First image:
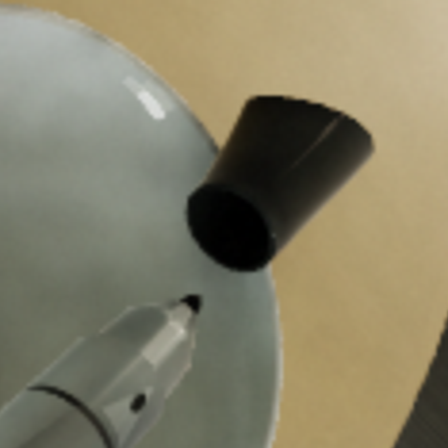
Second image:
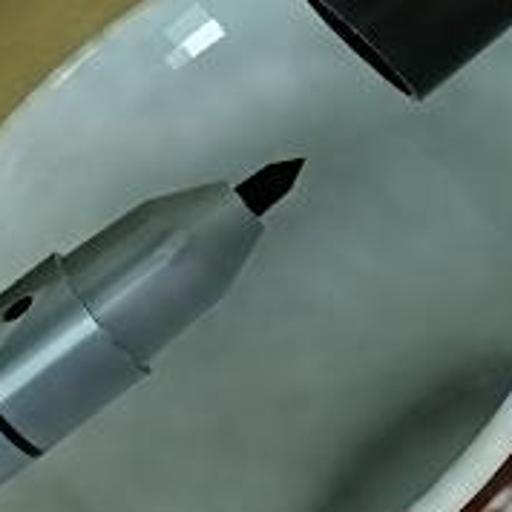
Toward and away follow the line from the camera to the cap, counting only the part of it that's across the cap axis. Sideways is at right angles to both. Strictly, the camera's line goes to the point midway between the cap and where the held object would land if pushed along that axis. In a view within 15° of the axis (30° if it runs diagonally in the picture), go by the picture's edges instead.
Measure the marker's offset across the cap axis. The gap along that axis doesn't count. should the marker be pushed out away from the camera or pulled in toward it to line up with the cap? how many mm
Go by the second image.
pushed out away from the camera, 2.6 mm
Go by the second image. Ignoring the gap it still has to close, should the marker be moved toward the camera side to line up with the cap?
No
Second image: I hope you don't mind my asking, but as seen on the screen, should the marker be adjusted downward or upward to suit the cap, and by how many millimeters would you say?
Upward, 4.4 mm
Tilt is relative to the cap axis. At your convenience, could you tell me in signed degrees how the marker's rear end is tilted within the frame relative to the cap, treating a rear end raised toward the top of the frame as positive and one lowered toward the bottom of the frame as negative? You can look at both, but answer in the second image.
+5°
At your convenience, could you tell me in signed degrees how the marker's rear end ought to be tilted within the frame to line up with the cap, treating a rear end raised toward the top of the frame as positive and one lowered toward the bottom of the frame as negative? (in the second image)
-5°
